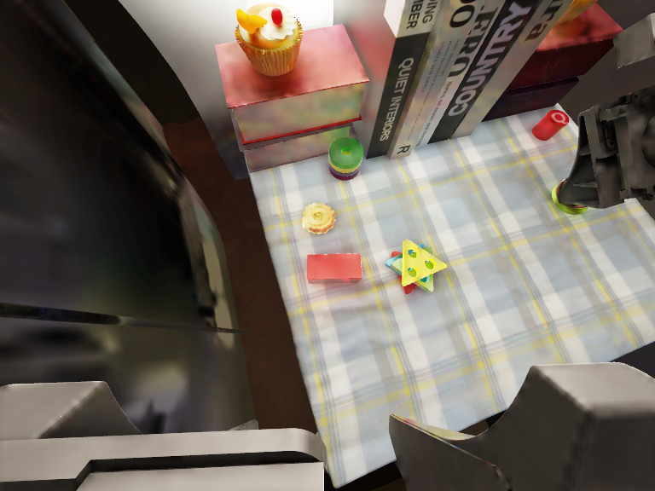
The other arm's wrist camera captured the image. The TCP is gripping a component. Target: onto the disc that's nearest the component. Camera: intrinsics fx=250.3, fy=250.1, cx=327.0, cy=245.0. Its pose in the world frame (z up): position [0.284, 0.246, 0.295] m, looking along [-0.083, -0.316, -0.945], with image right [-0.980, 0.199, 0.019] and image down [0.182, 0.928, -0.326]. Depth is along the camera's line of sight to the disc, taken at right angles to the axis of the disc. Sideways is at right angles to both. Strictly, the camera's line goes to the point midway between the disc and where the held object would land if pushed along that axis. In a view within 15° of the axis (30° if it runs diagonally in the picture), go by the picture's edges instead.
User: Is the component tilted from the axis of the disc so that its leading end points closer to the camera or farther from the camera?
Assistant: farther
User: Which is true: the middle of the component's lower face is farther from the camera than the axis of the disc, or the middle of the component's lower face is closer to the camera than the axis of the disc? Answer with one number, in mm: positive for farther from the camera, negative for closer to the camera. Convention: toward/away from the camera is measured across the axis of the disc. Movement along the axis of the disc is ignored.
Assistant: +2
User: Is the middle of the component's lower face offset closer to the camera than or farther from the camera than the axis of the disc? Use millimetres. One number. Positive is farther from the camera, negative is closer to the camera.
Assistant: +2
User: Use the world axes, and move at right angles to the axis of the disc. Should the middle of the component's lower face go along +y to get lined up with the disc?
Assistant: yes
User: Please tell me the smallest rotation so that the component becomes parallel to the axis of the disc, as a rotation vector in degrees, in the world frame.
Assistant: [6, -9, 0]
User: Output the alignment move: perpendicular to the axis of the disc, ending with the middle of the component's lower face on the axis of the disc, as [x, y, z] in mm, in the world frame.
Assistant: [1.2, 2.9, 0.0]
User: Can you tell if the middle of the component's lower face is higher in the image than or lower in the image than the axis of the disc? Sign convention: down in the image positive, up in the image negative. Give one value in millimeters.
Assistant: -2
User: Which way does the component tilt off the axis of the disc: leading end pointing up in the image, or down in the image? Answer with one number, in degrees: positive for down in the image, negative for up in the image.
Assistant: -3
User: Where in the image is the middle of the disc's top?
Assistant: [572, 197]
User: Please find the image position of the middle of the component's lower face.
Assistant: [575, 193]
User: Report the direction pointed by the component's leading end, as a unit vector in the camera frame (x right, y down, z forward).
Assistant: [0.11, 0.20, 0.97]
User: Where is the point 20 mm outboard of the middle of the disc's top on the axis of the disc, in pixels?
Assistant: [587, 188]
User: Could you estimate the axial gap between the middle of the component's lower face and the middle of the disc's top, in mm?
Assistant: 5 mm
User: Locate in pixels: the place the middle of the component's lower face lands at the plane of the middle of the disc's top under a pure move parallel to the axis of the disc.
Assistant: [571, 195]
